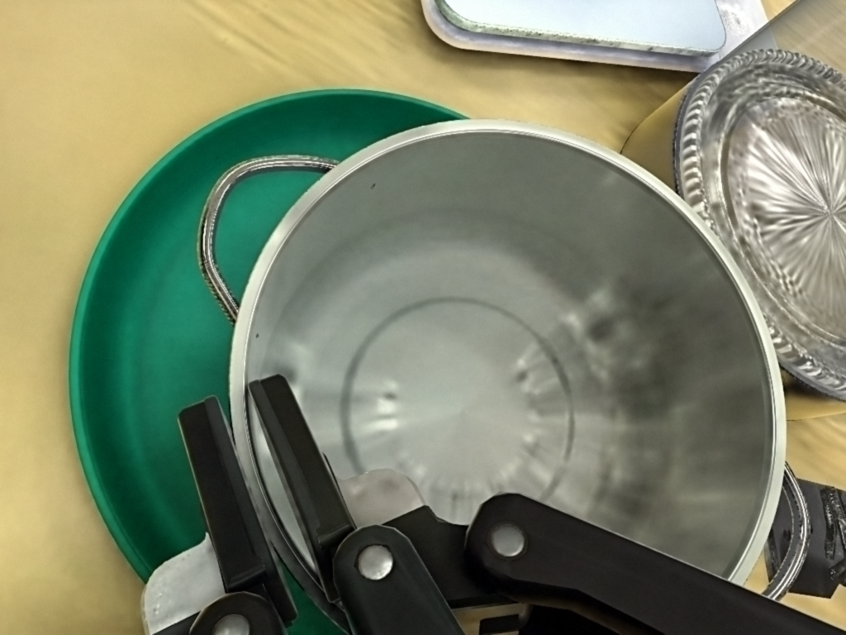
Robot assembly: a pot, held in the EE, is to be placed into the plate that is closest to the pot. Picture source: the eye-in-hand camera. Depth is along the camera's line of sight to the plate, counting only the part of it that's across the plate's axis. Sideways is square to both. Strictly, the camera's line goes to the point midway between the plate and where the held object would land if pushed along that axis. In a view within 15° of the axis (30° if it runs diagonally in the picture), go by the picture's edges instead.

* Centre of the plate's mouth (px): (413, 353)
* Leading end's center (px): (461, 411)
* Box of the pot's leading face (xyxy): [284, 251, 619, 599]
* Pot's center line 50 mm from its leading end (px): (522, 377)
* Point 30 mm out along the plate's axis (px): (453, 327)
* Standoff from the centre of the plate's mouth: 9.7 mm
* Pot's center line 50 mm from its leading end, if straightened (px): (557, 377)
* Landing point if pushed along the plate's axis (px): (447, 416)

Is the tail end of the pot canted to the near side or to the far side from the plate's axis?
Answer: Near side

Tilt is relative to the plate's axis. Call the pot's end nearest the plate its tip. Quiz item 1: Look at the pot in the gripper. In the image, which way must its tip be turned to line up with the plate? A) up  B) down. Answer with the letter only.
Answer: A

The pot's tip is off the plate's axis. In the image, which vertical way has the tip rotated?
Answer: Down

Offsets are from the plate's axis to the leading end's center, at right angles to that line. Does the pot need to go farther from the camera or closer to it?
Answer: Closer to the camera, by 0.9 mm.

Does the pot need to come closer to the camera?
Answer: Yes.
